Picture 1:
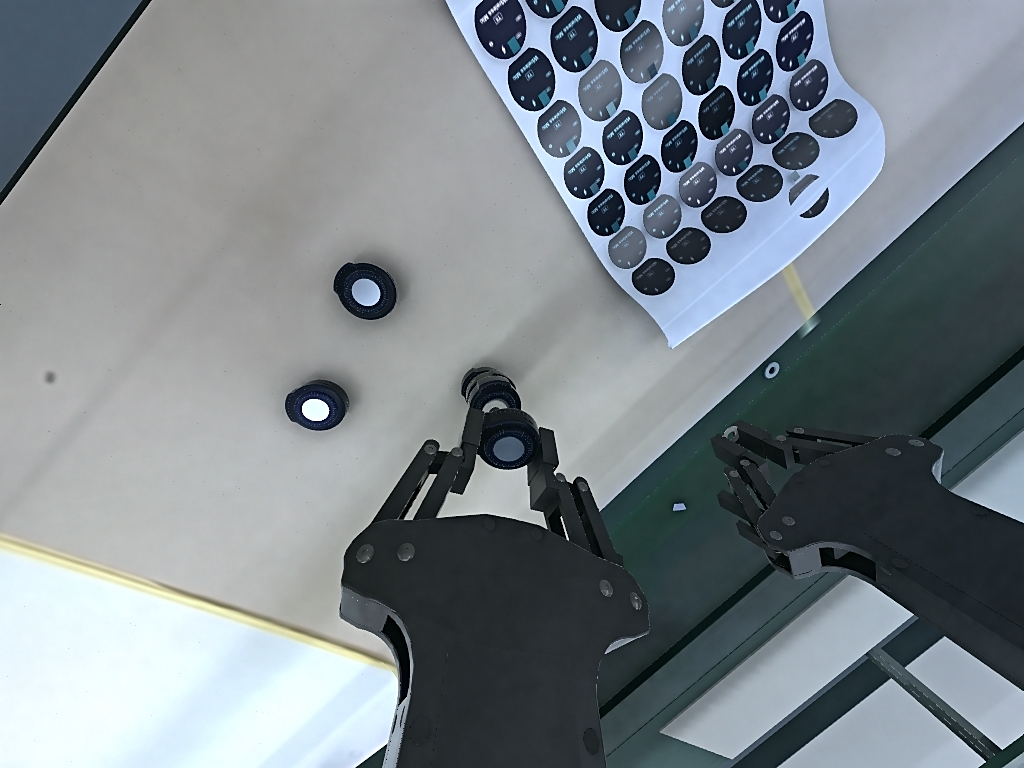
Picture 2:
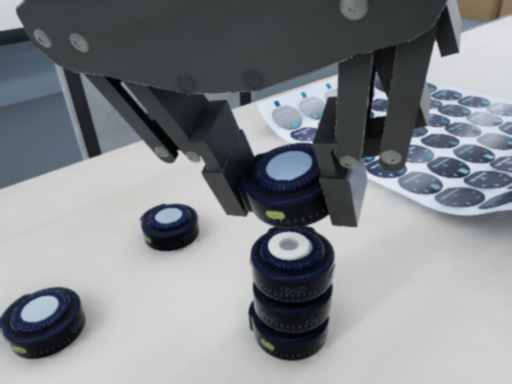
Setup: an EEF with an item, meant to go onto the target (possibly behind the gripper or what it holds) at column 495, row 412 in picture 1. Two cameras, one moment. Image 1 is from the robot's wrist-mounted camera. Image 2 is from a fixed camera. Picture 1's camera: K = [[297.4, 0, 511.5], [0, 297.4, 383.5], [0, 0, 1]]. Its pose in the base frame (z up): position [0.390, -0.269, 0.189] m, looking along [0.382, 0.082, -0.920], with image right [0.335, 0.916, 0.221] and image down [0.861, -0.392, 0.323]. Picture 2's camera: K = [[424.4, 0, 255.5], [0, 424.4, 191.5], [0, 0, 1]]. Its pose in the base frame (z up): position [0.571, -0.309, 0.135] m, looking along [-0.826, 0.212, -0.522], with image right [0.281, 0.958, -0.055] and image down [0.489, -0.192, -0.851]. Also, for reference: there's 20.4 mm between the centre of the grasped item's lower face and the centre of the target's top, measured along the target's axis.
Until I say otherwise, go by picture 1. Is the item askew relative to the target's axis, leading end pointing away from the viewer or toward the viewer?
toward
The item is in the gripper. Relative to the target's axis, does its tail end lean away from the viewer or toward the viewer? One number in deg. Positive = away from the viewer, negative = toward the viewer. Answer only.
5
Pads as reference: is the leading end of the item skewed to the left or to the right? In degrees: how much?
0 deg
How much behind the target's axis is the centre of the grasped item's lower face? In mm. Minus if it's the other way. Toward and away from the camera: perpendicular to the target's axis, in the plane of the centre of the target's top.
2.0
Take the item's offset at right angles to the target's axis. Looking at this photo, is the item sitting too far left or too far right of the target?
It's sitting too far right.
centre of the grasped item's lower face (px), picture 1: [506, 432]
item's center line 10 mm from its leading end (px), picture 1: [506, 446]
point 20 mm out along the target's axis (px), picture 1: [502, 430]
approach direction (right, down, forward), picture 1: [-0.22, -0.32, 0.92]
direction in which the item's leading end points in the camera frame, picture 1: [-0.03, -0.47, 0.88]
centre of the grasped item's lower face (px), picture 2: [293, 195]
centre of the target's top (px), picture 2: [288, 243]
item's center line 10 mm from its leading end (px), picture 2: [287, 170]
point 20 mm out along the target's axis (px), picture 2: [287, 194]
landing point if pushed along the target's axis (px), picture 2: [294, 246]
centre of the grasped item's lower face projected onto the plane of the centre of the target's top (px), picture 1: [498, 414]
